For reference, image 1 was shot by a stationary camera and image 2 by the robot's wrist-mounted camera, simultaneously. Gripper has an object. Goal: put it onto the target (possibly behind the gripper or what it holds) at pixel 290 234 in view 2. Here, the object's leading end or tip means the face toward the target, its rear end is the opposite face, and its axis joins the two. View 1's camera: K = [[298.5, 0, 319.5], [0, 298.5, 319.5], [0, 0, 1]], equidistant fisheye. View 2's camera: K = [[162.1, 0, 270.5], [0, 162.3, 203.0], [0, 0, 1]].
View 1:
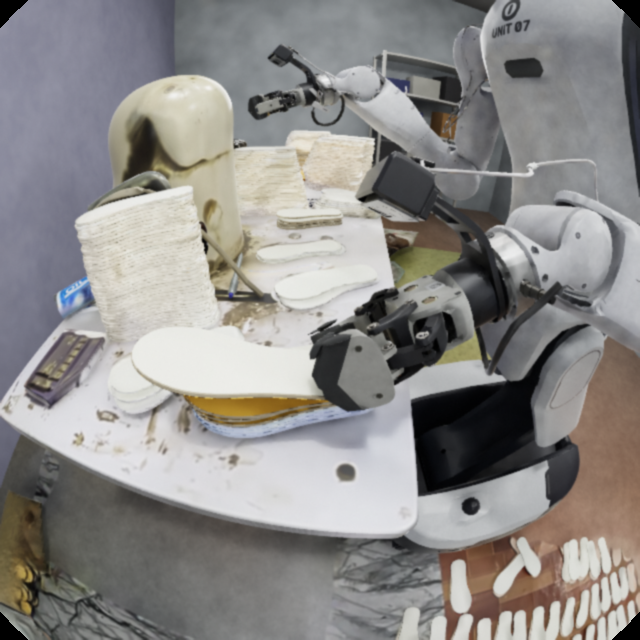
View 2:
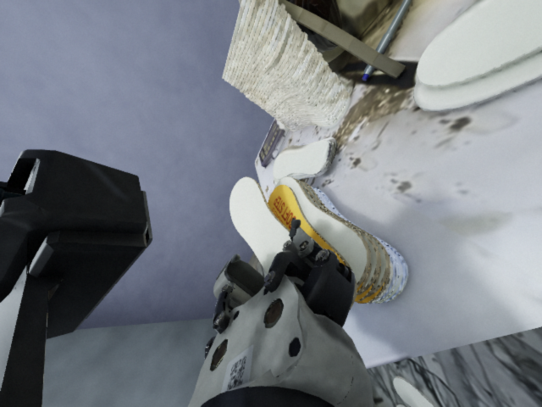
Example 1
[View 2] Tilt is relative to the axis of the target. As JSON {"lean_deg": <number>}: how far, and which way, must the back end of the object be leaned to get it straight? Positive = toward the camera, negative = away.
{"lean_deg": -16}

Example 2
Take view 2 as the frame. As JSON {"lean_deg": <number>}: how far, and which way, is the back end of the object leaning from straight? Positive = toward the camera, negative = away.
{"lean_deg": 16}

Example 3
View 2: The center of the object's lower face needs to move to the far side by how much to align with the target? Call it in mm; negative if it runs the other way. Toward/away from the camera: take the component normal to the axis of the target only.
-30.5

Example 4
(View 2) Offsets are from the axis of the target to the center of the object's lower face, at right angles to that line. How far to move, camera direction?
30.5 mm toward the camera.
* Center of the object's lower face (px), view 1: (251,371)
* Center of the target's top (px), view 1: (288,381)
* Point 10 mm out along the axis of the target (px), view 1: (288,374)
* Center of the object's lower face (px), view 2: (258,225)
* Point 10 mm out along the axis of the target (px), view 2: (283,233)
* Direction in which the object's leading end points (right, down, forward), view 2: [0.72, 0.21, 0.66]
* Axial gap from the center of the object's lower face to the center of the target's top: 32.3 mm
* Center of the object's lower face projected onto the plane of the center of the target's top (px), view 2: (278,228)
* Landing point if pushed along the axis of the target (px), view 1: (257,395)
